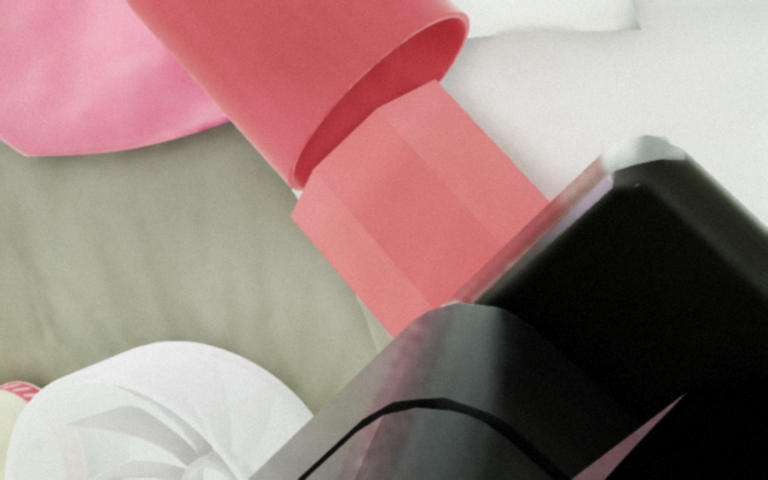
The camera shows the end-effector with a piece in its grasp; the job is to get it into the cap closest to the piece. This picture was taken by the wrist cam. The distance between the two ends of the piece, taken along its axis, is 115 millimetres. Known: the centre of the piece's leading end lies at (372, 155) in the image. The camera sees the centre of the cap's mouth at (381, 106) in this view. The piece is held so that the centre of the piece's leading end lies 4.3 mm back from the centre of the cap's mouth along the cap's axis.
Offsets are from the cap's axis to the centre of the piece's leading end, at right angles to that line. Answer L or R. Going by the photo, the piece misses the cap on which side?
L
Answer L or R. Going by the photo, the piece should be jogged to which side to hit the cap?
R
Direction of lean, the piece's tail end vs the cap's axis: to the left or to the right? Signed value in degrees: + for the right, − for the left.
-2
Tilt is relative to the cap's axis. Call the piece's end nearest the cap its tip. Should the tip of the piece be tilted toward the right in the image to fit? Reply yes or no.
no
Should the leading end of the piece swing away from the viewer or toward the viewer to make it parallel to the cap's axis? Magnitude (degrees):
3° toward
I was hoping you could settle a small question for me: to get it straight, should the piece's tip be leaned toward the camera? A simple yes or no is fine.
Yes
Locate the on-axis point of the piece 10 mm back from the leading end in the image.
(419, 208)
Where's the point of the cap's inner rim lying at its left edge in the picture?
(299, 186)
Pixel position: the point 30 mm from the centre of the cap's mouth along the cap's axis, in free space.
(532, 263)
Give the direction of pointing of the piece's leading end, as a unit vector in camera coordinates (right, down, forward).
[-0.64, -0.74, 0.21]
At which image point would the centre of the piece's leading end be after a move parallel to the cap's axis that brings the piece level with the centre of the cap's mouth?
(351, 133)
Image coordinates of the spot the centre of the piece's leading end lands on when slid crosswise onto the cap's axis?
(402, 127)
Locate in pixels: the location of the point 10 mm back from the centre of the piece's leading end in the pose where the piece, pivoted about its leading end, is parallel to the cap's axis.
(421, 207)
